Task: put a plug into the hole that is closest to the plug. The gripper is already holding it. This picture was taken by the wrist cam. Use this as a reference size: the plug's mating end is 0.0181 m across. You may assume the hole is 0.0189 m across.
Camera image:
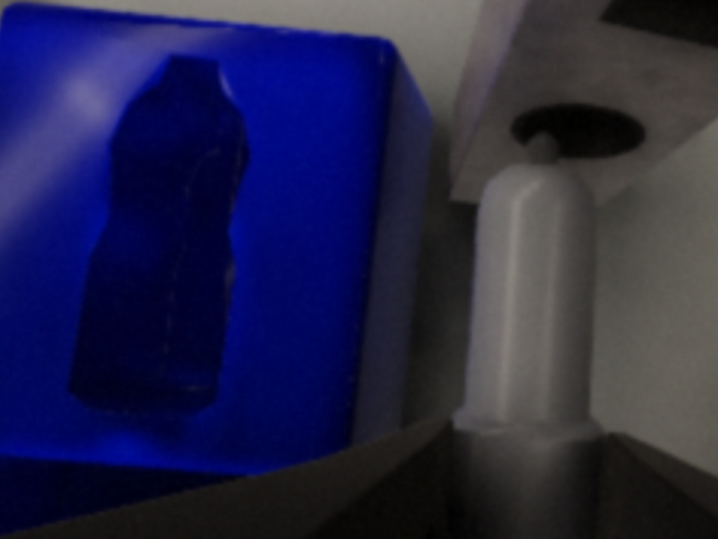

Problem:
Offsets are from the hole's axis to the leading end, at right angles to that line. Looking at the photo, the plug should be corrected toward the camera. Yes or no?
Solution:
No

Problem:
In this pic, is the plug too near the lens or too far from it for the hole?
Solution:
Too near

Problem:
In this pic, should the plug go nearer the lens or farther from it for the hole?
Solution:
Farther

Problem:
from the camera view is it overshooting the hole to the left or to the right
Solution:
to the left

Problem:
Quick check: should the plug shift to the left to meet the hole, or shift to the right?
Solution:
It should shift to the right.

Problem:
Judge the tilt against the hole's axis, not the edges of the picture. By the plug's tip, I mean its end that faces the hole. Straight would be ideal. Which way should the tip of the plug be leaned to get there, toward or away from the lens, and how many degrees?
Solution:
Away from the lens, 5°
